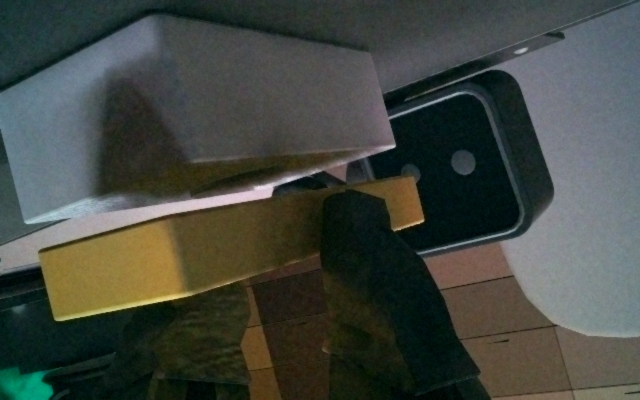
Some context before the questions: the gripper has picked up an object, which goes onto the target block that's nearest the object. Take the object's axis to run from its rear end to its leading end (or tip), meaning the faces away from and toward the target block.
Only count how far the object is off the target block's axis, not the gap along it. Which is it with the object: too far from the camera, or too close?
Too close to the camera, 10.9 mm.
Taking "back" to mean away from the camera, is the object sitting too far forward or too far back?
too far forward
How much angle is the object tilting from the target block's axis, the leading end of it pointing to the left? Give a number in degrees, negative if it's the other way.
-2
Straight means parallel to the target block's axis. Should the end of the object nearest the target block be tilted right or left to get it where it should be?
left
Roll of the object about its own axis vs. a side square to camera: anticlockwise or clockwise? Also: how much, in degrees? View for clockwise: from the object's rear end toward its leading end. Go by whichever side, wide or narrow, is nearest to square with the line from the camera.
35° anticlockwise
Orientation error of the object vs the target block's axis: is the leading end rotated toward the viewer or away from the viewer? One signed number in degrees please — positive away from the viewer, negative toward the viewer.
-1
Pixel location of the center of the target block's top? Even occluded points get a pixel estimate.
x=241, y=185
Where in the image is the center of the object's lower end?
x=261, y=201
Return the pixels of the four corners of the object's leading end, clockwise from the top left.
x=30, y=247, x=167, y=209, x=414, y=170, x=311, y=196
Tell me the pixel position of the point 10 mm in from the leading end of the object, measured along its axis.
x=274, y=258
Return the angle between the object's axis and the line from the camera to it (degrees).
88
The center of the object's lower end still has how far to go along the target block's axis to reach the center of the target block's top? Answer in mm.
4.4 mm
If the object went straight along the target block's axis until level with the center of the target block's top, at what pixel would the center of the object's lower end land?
x=254, y=176
